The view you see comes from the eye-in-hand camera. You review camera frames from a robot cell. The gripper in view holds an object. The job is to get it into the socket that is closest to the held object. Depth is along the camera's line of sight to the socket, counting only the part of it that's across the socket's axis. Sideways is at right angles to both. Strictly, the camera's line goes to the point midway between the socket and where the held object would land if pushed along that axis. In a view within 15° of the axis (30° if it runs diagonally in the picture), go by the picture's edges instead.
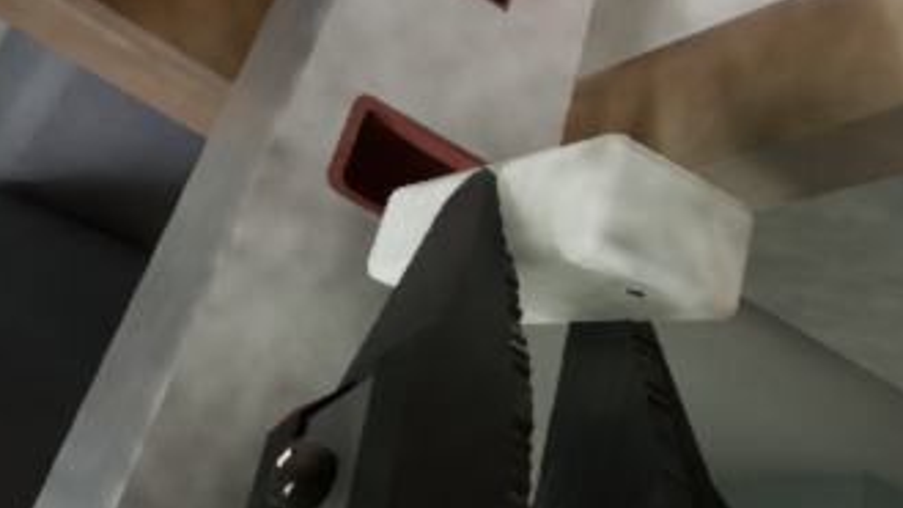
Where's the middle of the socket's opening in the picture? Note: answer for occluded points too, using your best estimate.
(419, 178)
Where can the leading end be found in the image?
(441, 258)
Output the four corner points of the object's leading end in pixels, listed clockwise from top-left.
(389, 185), (515, 242), (491, 327), (359, 275)
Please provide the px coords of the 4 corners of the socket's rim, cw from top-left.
(368, 102), (491, 173), (469, 253), (338, 185)
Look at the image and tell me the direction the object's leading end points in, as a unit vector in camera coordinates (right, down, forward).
[-0.62, 0.16, 0.77]
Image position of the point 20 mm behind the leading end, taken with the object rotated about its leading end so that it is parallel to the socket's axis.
(527, 218)
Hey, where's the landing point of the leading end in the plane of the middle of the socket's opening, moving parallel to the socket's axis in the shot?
(406, 274)
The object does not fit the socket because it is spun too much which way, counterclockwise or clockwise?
counterclockwise
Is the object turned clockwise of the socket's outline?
No.
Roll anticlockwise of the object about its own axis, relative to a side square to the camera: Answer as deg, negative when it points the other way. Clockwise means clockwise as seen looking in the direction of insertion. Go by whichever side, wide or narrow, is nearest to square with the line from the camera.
-27
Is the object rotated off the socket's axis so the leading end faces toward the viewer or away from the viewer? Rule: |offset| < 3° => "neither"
Away
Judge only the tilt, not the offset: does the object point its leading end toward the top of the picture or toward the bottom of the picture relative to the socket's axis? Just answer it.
Up
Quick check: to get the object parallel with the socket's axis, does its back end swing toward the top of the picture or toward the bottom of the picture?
Up
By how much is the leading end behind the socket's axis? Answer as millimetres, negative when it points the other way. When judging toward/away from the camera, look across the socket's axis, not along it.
-10
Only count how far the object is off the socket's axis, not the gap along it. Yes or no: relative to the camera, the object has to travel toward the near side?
No
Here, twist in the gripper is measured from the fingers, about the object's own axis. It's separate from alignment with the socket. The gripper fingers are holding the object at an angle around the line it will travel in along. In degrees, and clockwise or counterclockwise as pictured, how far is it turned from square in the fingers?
10 degrees, counterclockwise
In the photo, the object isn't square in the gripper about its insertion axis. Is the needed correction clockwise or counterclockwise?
Clockwise
